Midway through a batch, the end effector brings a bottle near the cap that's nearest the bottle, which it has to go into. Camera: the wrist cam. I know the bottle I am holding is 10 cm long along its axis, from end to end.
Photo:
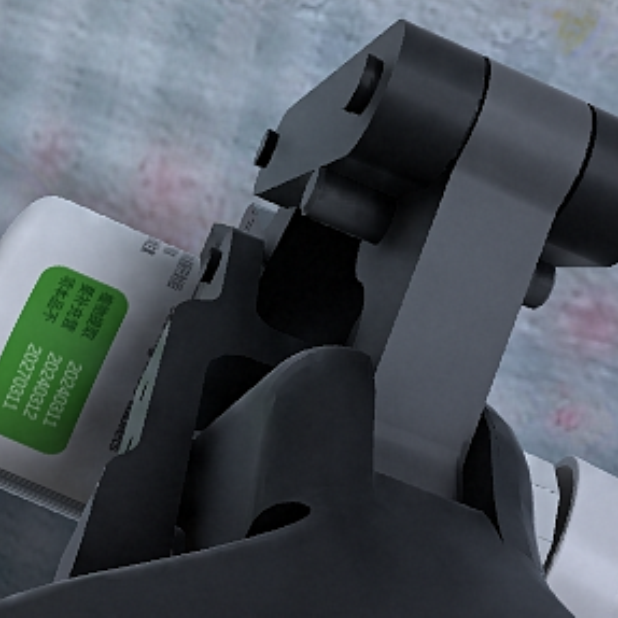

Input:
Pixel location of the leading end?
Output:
(512, 545)
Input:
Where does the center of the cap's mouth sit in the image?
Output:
(527, 552)
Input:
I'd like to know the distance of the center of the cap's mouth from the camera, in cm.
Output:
19.7 cm
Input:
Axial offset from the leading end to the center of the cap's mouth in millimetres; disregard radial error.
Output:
3.4 mm
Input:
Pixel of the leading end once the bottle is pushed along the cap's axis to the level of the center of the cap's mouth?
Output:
(530, 554)
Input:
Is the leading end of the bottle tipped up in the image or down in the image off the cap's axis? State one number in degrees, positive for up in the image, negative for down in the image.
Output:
4.2
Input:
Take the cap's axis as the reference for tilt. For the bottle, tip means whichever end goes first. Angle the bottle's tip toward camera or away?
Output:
toward
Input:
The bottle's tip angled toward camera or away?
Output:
away
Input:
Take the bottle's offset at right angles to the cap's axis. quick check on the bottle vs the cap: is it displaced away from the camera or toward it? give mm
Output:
toward the camera, 2.6 mm
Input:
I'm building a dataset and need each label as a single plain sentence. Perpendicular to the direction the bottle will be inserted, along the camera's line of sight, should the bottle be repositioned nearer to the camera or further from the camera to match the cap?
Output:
It should be repositioned further from the camera.
